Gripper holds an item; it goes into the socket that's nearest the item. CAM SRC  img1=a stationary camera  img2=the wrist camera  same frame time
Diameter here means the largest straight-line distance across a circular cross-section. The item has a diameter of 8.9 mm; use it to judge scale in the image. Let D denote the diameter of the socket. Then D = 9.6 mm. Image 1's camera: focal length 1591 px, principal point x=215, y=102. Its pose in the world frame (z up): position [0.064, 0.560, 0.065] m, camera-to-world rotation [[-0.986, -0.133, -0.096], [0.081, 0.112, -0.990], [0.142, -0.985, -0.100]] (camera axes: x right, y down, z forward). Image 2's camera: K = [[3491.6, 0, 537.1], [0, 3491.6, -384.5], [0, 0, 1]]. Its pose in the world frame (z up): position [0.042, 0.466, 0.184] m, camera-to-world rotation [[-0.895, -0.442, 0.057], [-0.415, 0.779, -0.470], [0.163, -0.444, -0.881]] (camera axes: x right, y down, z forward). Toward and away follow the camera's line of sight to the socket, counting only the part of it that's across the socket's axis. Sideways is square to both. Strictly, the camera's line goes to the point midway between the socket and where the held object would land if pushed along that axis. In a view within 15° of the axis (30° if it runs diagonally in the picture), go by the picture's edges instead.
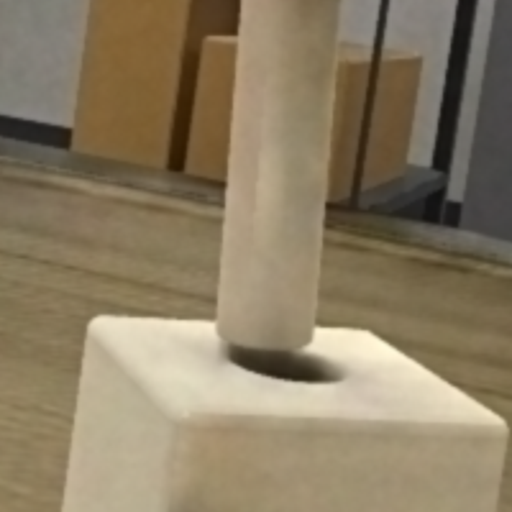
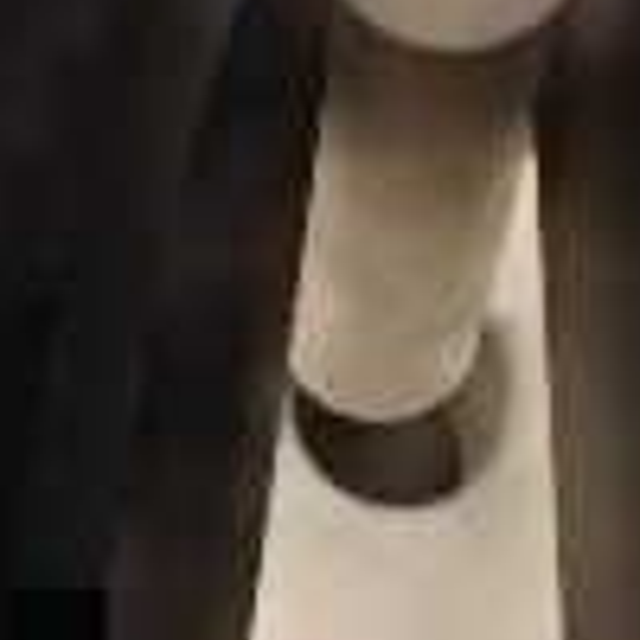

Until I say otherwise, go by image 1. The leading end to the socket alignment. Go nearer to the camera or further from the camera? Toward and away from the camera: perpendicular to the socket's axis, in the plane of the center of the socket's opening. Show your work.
Image 1: leading end at x=264, y=337, socket at x=288, y=362
Image 2: leading end at x=379, y=325, socket at x=402, y=392
Let g be the gap along the axis, d the offset away from image 1's camera, and s the offset to the right in image 1
s ≈ -2.5 mm
In image 1 it looks 1.9 mm out along the axis: 0.97 g + 0.25 d = 1.9
In image 2 it looks 2.1 mm out along the axis: 0.27 g + 0.95 d - 0.13 s = 2.1
Solving: g = 1.6 mm, d = 1.4 mm
Final answer: nearer
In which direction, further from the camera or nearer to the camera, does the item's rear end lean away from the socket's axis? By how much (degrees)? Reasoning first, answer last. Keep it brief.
Leading end at x=264, y=337
20 mm back along its center line: x=282, y=119
If it were straight, that would be at x=296, y=120
The difference has a component of 0.8 px nearer to the camera
At about 1.17 px/mm, that's 0.8 / 1.17 = 0.7 mm
Its rear end leans asin(0.7 / 20) = 2° that way, so its leading end points further from the camera
Final answer: 2° nearer
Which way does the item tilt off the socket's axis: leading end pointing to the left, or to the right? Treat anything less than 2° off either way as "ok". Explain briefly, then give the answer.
Leading end at x=264, y=337
20 mm back along its center line: x=282, y=119
If it were straight, that would be at x=296, y=120
The difference has a component of 14.6 px to the left
At about 11.23 px/mm, that's 14.6 / 11.23 = 1.3 mm
Its rear end leans asin(1.3 / 20) = 4° that way, so its leading end points to the right
Final answer: right
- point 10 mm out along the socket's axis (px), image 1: x=305, y=253
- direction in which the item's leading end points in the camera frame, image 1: [-0.08, 0.99, 0.13]
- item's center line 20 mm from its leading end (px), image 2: x=404, y=187
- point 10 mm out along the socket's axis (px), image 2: x=432, y=334
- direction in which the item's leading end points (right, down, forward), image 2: [-0.09, 0.45, 0.89]
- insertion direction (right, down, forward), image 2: [-0.16, 0.44, 0.88]
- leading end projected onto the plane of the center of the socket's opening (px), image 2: x=375, y=334
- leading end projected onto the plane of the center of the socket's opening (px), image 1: x=261, y=354
